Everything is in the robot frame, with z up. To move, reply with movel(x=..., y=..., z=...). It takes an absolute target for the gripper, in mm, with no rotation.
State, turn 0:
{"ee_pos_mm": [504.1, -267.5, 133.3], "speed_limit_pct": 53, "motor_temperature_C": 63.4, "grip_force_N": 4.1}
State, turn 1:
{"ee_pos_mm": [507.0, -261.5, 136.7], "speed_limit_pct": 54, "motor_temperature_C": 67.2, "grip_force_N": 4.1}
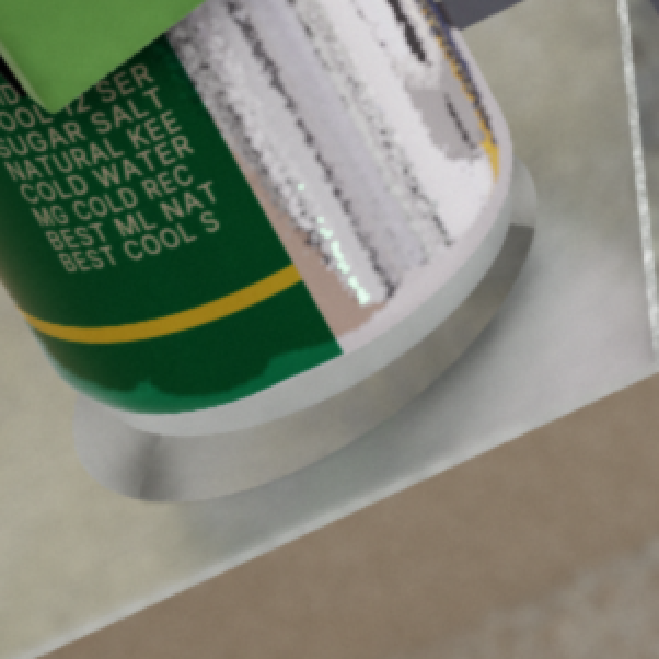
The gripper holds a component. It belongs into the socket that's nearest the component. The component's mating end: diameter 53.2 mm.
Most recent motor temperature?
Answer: 67.2 C
